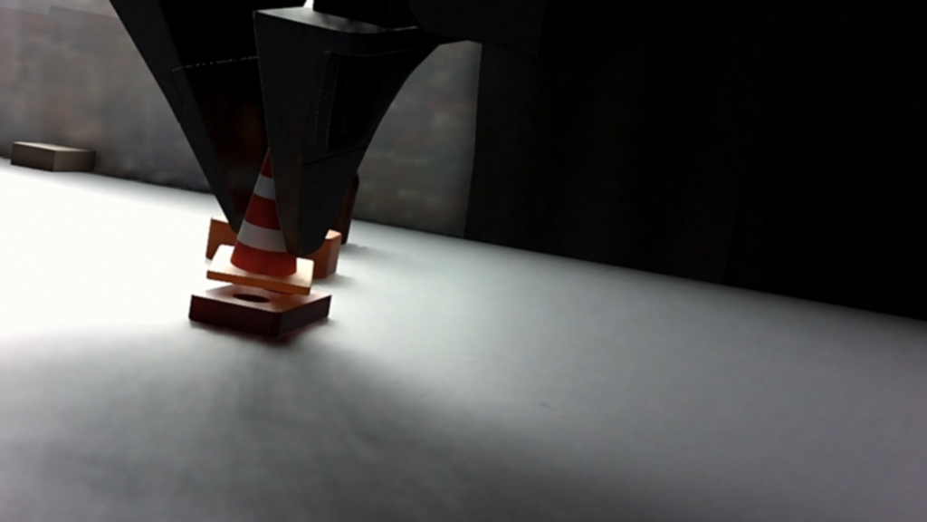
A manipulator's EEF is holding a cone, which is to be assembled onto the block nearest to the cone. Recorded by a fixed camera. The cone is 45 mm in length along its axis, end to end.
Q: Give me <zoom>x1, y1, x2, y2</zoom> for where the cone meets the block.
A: <zoom>110, 90, 410, 390</zoom>
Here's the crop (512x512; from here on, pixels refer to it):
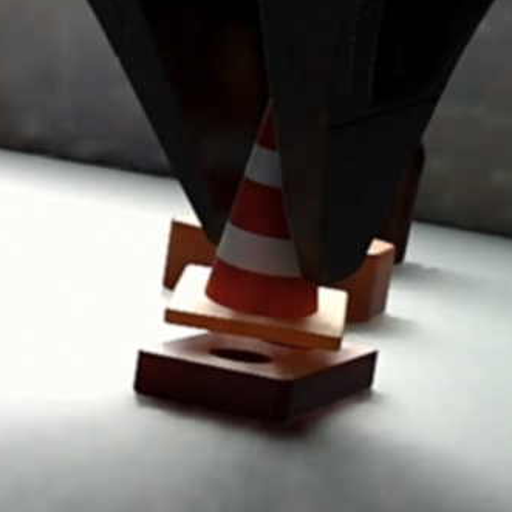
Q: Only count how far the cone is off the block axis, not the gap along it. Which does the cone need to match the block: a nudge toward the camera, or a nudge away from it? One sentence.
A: It needs a nudge toward the camera.
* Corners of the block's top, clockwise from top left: [132, 348], [246, 320], [381, 348], [290, 381]
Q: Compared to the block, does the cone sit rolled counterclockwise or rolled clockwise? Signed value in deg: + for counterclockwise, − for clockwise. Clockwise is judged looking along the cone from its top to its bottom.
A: +19
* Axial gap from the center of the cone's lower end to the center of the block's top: 4.6 mm
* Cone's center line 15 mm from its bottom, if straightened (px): [272, 226]
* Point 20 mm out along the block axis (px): [284, 228]
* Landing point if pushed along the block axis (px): [255, 341]
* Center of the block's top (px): [266, 348]
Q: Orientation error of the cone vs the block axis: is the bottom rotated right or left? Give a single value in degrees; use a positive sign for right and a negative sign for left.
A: -1
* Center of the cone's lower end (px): [259, 314]
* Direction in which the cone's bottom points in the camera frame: [-0.21, 0.95, 0.24]
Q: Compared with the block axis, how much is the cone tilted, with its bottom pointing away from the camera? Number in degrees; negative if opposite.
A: +8
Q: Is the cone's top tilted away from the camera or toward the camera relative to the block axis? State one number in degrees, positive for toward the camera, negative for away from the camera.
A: +8
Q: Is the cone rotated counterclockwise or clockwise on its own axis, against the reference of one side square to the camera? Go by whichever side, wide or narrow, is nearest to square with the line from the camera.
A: Clockwise
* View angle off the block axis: 80°
